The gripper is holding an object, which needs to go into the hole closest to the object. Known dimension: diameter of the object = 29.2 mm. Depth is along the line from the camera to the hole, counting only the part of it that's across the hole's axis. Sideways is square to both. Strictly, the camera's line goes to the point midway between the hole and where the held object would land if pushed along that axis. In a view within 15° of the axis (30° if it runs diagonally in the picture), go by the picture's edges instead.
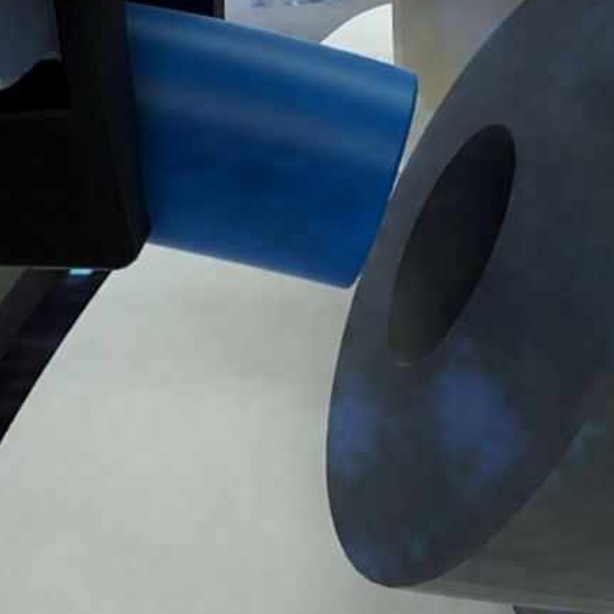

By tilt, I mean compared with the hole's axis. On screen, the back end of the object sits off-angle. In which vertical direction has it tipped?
Down
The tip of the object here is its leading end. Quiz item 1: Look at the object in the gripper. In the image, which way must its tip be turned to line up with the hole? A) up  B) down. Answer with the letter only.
B
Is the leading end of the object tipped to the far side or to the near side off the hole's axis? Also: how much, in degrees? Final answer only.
3 degrees to the near side
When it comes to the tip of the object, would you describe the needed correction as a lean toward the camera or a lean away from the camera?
Away
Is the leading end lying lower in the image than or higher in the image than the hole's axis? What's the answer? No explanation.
higher
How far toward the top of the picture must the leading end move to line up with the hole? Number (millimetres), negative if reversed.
-4.2
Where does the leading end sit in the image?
(379, 180)
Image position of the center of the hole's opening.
(442, 241)
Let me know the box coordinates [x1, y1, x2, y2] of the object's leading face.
[346, 73, 420, 290]
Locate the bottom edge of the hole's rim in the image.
(392, 358)
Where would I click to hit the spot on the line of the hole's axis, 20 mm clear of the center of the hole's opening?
(303, 186)
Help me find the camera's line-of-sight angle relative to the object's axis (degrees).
83
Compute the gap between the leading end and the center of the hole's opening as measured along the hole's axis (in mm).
11.3
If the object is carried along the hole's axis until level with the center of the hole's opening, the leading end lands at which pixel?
(456, 213)
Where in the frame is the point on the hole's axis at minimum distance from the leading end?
(365, 210)
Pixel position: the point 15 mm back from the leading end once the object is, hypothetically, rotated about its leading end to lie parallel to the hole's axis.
(269, 138)
